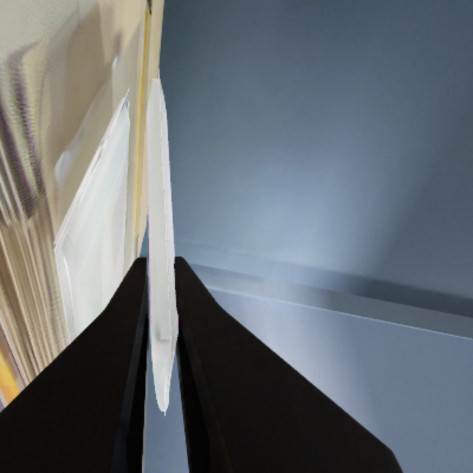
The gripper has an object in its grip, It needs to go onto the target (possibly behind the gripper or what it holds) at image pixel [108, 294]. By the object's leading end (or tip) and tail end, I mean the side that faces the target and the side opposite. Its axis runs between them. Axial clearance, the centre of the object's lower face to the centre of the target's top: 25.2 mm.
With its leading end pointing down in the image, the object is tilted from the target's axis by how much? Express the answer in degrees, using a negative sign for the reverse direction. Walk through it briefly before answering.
Leading end at [151, 299]
10 mm back along its center line: [171, 299]
If it were straight, that would be at [170, 303]
The difference has a component of 4.4 px up in the image
At about 1.97 px/mm, that's 4.4 / 1.97 = 2.2 mm
Its tail end leans asin(2.2 / 10) = 13° that way, so its leading end points down in the image
Final answer: 13

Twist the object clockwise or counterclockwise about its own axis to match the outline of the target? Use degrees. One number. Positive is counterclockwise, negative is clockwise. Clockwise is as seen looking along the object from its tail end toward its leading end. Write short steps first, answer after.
Across its leading end, its midline runs from [150, 226] to [154, 392]
Matched to the target, that would run from [150, 235] to [153, 386]
So it's rolled about 12° counterclockwise
Final answer: -12

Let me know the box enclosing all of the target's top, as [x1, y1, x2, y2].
[73, 108, 131, 425]

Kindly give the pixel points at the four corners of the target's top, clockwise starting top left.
[131, 108], [122, 310], [92, 425], [73, 251]

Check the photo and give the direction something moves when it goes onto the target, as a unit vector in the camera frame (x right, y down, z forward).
[-0.98, -0.18, 0.05]

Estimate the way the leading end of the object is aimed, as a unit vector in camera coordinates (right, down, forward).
[-1.00, 0.03, 0.00]

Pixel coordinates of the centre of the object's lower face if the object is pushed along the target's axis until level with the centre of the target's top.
[104, 290]
